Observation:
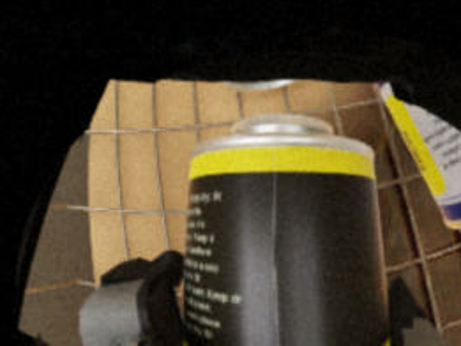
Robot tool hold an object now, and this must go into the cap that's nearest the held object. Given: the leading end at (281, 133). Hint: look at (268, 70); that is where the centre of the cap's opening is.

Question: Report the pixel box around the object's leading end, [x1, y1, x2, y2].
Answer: [230, 114, 333, 148]
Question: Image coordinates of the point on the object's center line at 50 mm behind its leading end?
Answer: (283, 262)
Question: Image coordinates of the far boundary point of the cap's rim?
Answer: (271, 88)
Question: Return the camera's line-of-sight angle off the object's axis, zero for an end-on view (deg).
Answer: 71 degrees
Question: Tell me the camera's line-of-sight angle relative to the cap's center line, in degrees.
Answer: 67 degrees
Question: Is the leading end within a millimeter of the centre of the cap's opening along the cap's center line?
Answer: no
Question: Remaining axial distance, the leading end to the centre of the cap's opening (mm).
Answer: 27.2 mm
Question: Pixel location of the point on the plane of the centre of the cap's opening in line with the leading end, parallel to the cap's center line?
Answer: (269, 70)
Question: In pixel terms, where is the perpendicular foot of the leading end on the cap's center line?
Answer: (280, 133)
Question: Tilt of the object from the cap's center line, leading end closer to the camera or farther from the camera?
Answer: farther
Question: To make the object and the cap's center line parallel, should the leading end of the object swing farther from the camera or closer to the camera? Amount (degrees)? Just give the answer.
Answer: closer, 8 degrees
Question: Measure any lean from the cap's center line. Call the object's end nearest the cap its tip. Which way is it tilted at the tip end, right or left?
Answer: right
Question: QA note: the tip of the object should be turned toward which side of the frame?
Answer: Left
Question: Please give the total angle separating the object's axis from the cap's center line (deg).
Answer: 13 degrees
